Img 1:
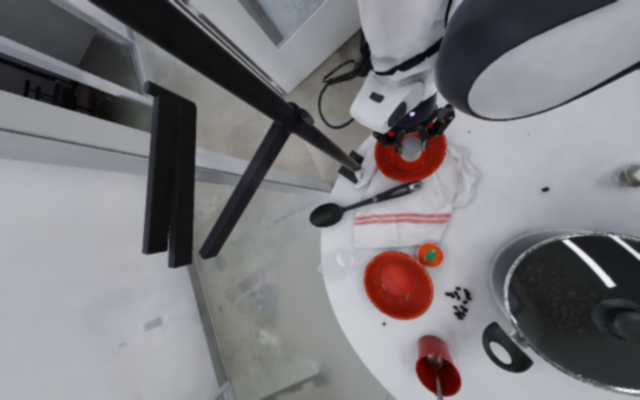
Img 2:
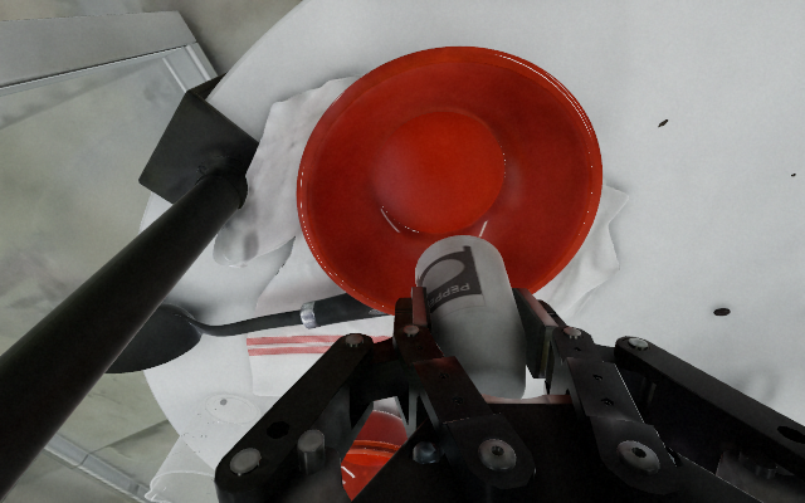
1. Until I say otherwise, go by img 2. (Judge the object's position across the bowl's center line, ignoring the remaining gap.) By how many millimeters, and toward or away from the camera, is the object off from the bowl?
16 mm away from the camera.
